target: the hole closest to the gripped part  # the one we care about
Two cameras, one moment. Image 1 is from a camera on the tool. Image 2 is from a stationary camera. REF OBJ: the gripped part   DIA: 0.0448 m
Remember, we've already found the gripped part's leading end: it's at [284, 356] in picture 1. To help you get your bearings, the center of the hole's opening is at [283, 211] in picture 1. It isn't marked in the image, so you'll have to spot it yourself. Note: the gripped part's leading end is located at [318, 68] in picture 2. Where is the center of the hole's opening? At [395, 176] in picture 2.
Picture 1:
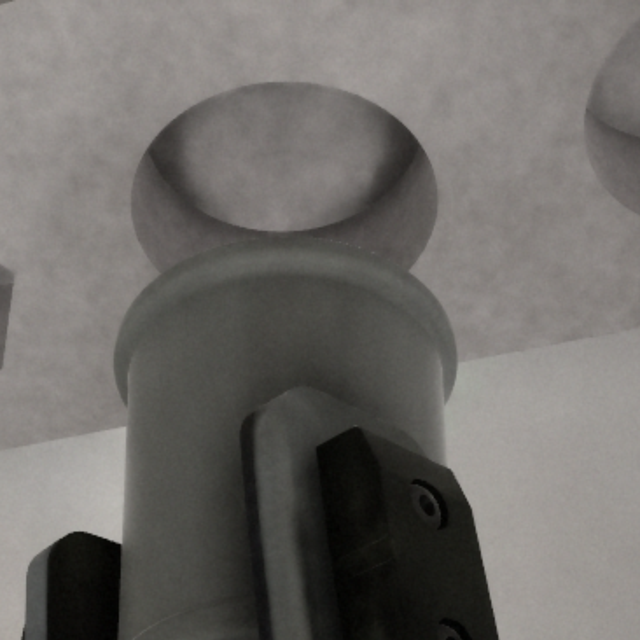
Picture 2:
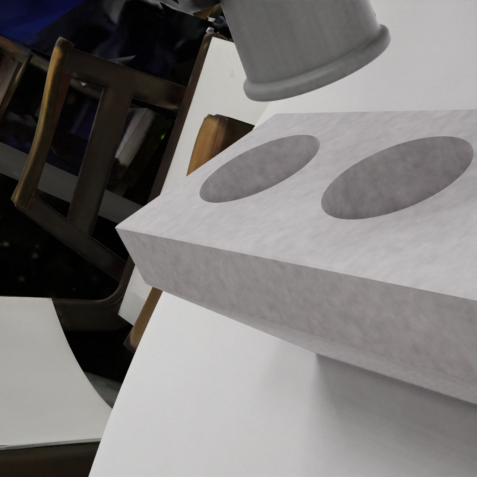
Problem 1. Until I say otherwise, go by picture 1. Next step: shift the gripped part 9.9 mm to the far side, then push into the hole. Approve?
Yes. It's already straight, so go ahead.
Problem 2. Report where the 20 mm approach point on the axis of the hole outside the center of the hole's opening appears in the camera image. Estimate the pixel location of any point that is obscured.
[284, 296]
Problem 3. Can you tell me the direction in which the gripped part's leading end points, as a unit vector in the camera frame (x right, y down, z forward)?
[0.04, -0.72, 0.69]
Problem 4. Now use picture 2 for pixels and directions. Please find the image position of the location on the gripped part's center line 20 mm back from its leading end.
[293, 4]
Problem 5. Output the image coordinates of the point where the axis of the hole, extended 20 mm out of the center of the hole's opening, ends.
[372, 119]
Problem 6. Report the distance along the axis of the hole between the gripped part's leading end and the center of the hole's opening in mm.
42.1 mm
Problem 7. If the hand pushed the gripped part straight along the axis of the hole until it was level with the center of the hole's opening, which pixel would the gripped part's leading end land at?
[369, 191]
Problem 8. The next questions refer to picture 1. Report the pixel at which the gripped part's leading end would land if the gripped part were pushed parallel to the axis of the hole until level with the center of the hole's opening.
[282, 162]
